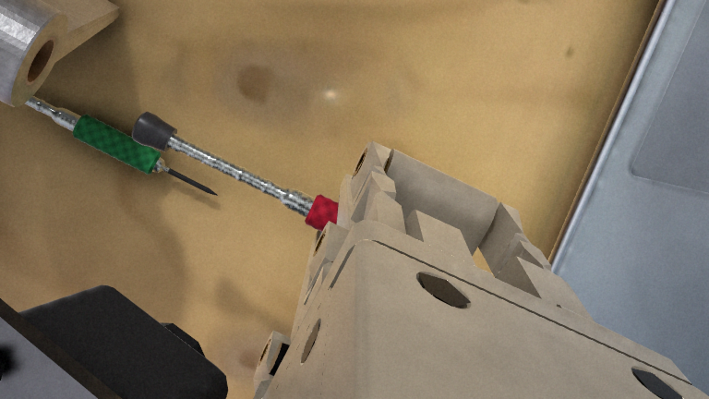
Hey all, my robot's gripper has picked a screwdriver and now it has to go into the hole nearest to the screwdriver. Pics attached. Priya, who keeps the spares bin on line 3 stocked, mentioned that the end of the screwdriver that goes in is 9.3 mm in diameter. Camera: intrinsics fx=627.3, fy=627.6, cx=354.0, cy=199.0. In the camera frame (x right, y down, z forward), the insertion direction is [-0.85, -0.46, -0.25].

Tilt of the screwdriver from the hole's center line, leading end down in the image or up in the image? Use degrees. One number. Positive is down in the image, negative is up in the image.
+2

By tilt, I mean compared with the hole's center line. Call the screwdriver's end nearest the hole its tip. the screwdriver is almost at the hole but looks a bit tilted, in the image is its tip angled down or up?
its tip is angled down.

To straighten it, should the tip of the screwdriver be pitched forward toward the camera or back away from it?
The tip should be pitched forward toward the camera.

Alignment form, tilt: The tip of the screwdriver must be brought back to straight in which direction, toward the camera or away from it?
The tip must be brought back 11° toward the camera.

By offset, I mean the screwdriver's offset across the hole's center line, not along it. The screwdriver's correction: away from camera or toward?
Toward the camera.

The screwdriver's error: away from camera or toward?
Away from the camera.
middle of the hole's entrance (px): (40, 61)
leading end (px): (138, 124)
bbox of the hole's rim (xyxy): [27, 40, 53, 82]
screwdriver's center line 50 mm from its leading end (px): (298, 201)
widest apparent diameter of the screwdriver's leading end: 33 px
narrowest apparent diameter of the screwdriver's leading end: 10 px
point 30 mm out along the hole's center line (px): (149, 118)
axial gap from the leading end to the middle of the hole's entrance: 27 mm
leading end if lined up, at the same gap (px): (140, 113)
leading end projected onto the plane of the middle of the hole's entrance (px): (44, 75)
